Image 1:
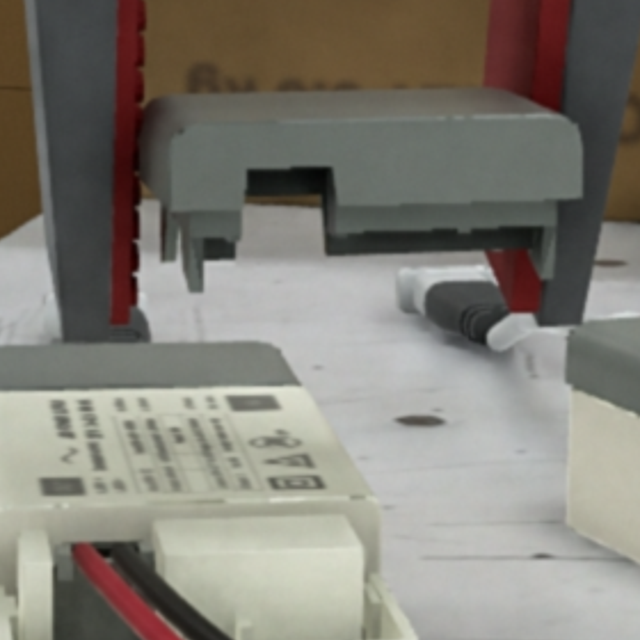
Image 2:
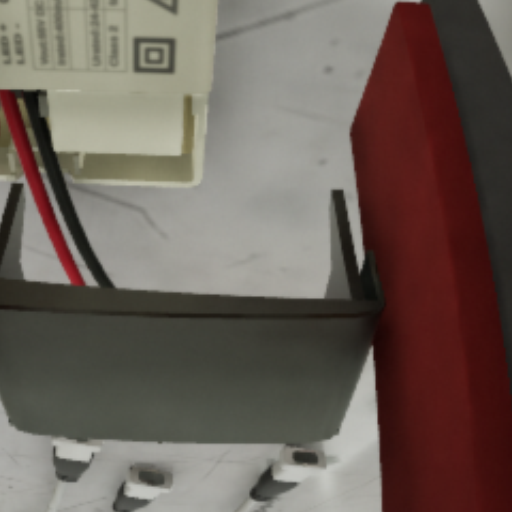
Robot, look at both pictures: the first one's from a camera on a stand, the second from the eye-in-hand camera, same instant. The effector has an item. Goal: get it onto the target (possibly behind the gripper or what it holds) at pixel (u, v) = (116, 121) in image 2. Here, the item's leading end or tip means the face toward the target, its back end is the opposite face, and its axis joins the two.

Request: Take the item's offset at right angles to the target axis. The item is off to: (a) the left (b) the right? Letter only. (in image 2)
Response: b

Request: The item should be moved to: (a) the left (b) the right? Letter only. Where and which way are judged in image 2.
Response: a

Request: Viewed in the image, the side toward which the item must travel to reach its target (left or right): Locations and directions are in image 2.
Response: Left
